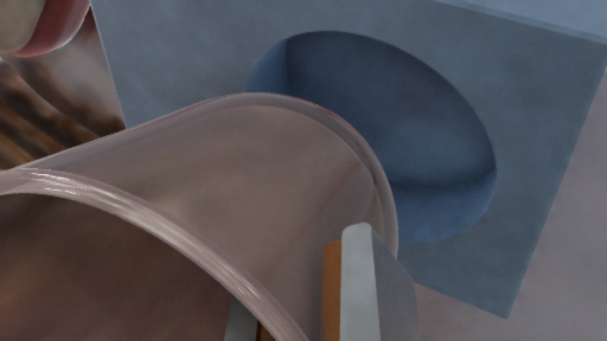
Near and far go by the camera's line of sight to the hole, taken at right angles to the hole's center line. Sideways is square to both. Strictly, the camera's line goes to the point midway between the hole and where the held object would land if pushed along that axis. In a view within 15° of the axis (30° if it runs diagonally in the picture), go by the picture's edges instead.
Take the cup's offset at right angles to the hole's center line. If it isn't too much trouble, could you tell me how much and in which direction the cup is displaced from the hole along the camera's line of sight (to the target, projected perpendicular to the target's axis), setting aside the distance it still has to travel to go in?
11 mm away from the camera

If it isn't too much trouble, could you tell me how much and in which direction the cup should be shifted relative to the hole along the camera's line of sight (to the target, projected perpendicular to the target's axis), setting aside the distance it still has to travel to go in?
11 mm toward the camera

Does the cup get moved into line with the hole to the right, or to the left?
right

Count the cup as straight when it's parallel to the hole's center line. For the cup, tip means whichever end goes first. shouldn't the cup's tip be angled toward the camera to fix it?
yes

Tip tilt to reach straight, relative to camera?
14° toward the camera.

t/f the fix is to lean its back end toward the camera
false
